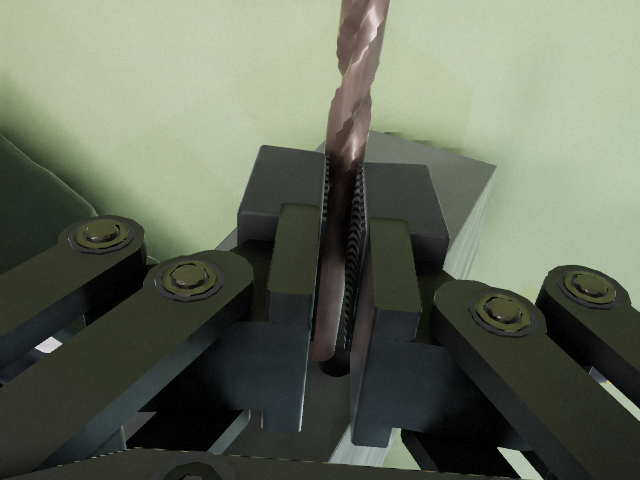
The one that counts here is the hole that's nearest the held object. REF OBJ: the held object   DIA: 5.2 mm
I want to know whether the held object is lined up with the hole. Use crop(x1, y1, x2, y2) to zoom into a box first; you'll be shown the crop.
crop(230, 210, 440, 420)
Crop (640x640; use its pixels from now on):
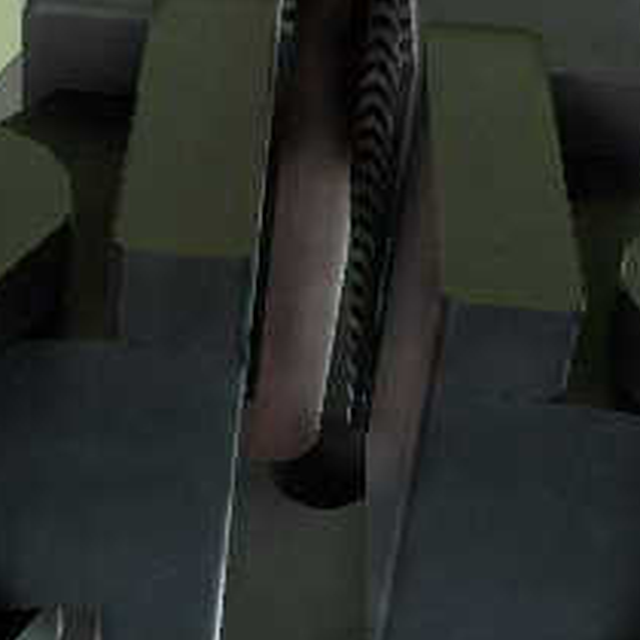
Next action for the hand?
Tilt the held object's tail end 6° left and 8° toward the camera, pivoting on its leading end. Move the held object 3.0 mm right and 0.9 mm toward the camera. Then slide it straight in.
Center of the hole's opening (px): x=324, y=461
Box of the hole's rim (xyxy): [267, 415, 382, 508]
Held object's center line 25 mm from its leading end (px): x=323, y=23
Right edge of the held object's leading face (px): x=318, y=429
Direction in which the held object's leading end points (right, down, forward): [-0.10, 0.82, 0.56]
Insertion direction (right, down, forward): [0.00, 0.74, 0.67]
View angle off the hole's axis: 36°
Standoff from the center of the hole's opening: 1.8 mm
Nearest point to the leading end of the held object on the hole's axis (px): x=325, y=440
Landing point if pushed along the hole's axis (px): x=268, y=445
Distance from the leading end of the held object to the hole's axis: 3.1 mm
